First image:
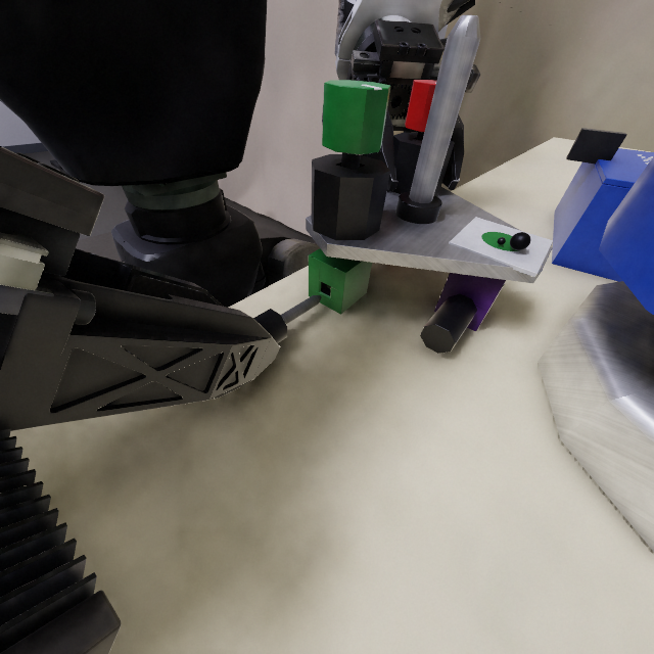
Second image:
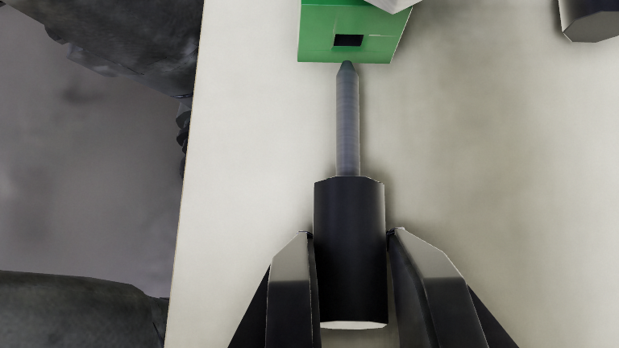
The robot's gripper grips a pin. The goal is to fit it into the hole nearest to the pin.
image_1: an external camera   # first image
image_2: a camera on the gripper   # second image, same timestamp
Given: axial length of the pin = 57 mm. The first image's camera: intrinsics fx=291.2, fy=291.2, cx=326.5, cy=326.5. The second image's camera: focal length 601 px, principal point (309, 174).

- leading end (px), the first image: (320, 296)
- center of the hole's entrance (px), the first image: (325, 289)
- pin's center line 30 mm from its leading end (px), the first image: (275, 324)
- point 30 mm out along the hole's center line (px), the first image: (281, 320)
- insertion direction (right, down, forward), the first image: [0.63, -0.52, 0.58]
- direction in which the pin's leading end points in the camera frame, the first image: [0.63, -0.46, 0.62]
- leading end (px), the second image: (346, 61)
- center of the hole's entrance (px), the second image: (348, 42)
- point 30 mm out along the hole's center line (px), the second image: (349, 173)
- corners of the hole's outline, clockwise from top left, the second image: (335, 34), (364, 35), (361, 49), (333, 48)
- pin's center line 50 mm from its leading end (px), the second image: (348, 288)
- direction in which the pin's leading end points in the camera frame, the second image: [0.01, -0.94, 0.34]
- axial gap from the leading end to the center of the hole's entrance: 3 mm
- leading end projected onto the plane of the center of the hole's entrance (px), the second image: (346, 47)
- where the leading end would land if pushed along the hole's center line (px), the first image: (324, 293)
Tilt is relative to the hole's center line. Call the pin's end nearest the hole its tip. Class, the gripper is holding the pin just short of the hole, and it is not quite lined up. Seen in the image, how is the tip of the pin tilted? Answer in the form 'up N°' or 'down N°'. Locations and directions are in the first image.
down 3°
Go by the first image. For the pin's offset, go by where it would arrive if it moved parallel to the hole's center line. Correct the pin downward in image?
No
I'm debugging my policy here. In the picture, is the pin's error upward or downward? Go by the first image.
Downward
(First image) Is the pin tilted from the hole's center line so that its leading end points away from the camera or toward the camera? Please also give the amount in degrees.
away, 3°
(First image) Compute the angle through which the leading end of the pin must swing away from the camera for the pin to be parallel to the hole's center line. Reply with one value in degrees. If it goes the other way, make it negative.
-3
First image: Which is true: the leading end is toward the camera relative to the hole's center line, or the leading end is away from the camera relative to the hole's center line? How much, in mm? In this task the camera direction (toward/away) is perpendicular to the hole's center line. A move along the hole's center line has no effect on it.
away, 2 mm
